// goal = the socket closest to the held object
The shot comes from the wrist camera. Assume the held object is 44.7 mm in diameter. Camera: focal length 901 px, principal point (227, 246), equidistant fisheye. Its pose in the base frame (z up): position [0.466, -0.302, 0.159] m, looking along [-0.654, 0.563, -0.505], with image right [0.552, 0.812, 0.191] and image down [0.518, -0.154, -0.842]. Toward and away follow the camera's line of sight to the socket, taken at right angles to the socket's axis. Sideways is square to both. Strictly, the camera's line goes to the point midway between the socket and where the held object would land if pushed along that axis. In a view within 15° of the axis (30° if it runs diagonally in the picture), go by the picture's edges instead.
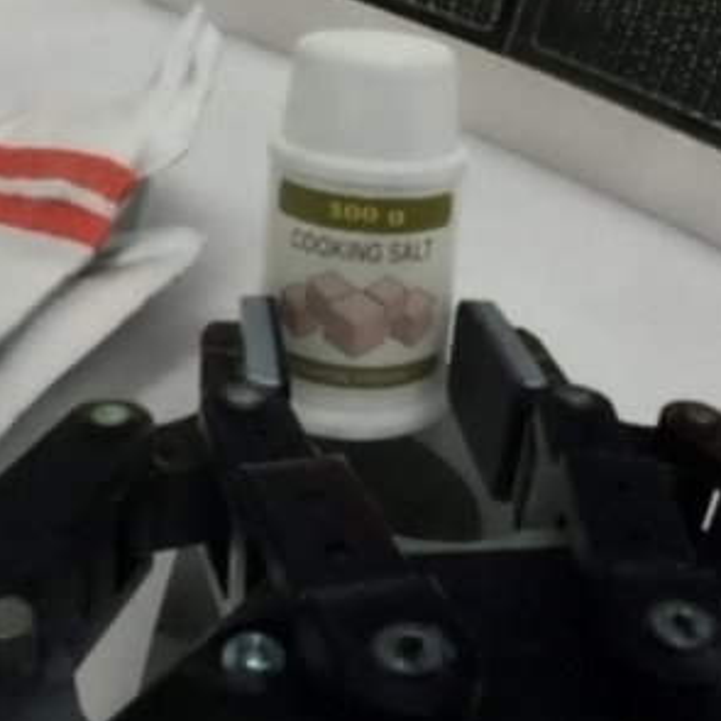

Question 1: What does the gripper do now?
Tilt the held object's rear end 12° right and 6° to the near side, pivoting on its bottom. Shift the held object 14.3 mm right and 10.5 mm to the near side. Then push it straight in.

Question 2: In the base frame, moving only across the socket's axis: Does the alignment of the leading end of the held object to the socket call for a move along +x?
yes

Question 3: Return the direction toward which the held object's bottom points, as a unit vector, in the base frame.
[0.23, 0.03, -0.97]

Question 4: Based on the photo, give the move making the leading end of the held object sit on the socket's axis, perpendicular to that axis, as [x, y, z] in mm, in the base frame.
[17.7, -0.3, 0.0]
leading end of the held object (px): (345, 383)
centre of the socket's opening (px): (373, 500)
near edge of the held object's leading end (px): (316, 438)
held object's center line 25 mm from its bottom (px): (356, 271)
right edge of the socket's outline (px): (481, 540)
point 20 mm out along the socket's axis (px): (402, 431)
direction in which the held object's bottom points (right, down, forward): [-0.04, 0.93, 0.36]
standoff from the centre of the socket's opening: 18.3 mm
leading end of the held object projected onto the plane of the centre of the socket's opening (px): (322, 446)
